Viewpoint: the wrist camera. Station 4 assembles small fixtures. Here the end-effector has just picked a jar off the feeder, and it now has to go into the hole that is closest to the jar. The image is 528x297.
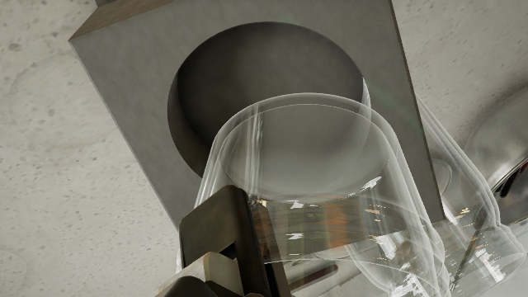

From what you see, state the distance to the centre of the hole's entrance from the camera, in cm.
21.7 cm
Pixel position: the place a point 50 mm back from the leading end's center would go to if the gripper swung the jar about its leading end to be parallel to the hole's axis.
[308, 241]
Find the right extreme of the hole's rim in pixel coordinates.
[371, 118]
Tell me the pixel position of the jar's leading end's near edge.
[305, 89]
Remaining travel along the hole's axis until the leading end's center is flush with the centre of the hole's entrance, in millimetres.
15 mm
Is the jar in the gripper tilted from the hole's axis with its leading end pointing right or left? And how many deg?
left, 1 deg
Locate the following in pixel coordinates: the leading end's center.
[303, 151]
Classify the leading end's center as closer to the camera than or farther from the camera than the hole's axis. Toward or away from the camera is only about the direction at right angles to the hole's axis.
farther
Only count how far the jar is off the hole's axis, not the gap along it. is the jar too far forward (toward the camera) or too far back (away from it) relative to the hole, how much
too far back, 5 mm
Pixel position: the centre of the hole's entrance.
[268, 120]
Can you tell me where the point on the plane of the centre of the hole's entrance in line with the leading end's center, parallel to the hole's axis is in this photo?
[302, 131]
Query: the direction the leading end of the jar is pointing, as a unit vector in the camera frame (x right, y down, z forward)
[0.00, -0.79, 0.61]
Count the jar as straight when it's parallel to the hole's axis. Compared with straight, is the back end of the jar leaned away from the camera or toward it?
Away from the camera
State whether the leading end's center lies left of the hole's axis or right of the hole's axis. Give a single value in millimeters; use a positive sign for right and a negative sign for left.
13
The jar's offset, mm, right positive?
13 mm
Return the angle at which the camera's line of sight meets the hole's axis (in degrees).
29 deg
